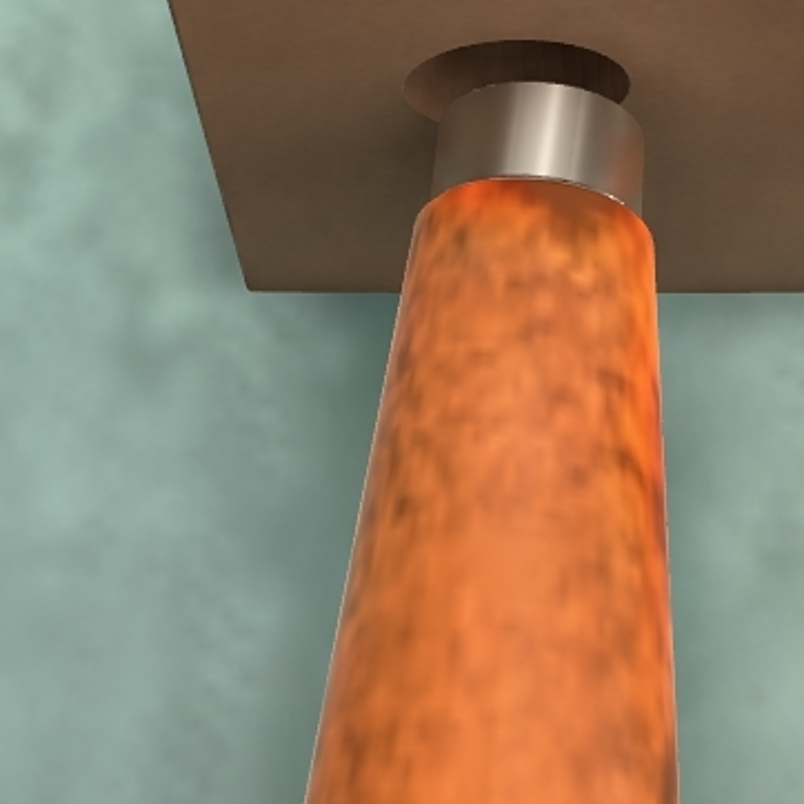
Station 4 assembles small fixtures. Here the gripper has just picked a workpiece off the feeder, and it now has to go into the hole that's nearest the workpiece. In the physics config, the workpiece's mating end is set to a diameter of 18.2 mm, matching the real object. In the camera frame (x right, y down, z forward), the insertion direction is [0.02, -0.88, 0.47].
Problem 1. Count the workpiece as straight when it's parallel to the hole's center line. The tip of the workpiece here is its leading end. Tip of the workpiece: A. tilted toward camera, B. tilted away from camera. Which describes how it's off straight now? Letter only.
B
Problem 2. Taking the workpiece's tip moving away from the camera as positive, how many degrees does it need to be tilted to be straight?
-7°
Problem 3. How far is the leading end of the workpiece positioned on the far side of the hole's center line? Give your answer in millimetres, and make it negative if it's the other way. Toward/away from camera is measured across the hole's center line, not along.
0.2
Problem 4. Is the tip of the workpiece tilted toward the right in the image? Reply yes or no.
yes
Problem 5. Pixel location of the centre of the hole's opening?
(516, 89)
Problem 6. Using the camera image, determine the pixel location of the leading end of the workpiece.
(541, 119)
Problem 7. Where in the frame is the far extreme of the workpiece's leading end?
(541, 167)
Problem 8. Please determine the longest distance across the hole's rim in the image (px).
226
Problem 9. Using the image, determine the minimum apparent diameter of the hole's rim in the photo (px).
93
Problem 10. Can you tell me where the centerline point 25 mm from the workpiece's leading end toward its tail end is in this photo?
(521, 396)
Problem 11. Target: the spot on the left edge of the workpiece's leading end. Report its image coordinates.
(442, 113)
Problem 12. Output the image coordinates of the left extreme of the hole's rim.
(403, 92)
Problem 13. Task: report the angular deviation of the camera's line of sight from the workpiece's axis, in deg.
60
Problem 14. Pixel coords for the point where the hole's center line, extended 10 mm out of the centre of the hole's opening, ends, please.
(519, 198)
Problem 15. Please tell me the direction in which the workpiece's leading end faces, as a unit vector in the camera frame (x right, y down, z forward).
[0.13, -0.82, 0.56]
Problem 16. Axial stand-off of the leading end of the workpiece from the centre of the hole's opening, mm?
2.8 mm
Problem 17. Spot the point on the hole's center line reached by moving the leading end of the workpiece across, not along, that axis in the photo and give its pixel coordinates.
(517, 119)
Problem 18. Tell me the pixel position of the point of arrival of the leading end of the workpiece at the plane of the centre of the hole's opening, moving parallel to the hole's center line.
(540, 89)
